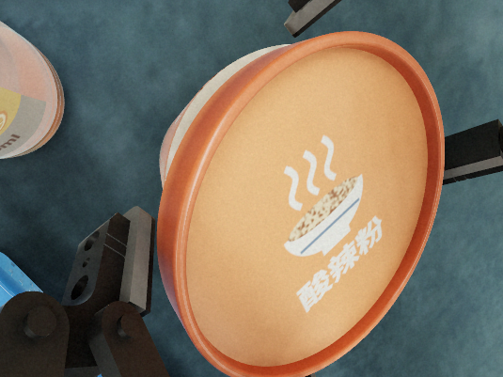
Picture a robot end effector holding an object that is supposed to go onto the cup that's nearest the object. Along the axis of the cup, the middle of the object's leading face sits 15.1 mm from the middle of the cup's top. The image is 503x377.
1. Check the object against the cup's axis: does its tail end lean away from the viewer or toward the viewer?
away

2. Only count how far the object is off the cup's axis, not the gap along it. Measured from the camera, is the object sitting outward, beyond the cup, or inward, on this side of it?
Inward

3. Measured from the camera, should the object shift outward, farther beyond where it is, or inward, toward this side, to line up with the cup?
Outward

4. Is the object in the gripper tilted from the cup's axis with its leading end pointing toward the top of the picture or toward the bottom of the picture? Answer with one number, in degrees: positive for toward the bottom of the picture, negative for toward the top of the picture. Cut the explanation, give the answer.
0

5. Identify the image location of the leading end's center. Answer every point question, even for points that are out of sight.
(305, 214)

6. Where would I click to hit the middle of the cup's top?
(296, 185)

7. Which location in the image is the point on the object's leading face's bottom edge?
(249, 352)

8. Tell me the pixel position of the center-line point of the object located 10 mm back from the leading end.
(326, 223)

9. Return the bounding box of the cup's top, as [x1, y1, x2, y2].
[165, 43, 403, 306]

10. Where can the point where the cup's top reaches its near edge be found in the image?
(172, 137)

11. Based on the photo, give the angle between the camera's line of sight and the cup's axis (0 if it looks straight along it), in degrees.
31

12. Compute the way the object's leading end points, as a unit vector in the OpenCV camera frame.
[-0.49, -0.27, 0.83]

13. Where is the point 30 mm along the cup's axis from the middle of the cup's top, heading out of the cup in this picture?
(343, 199)

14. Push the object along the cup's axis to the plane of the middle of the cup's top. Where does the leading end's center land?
(286, 205)

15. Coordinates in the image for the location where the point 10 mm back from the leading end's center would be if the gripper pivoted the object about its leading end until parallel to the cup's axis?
(321, 221)
